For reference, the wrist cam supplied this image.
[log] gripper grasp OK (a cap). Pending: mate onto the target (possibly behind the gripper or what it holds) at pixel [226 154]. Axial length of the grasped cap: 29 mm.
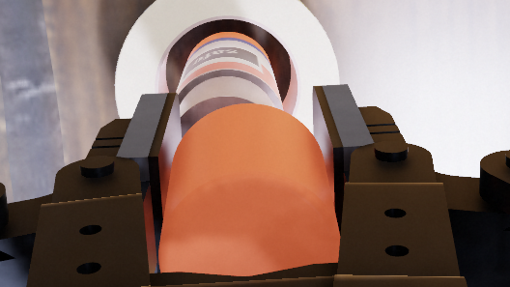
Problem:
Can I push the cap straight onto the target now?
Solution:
Not yet. Swing the cap's back end 9° up in the image, pivoting on its leading end. Move the cap 0.4 cm left and 0.2 cm down in the image. Then guide it straight on.
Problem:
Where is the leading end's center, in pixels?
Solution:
(248, 175)
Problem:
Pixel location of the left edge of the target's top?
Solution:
(166, 155)
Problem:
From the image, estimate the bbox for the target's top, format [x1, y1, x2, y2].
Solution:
[166, 95, 286, 212]
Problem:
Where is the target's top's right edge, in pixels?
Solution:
(286, 153)
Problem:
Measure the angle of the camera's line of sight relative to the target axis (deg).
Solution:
15°
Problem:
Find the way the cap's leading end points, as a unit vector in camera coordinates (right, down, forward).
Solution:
[-0.06, -0.29, 0.95]
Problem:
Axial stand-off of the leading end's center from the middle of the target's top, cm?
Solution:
Can't tell exactly when looking along the axis: roughly 2 to 3.9 cm. A look from the side would settle it.
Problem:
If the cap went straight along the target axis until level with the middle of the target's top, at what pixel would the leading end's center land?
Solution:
(246, 143)
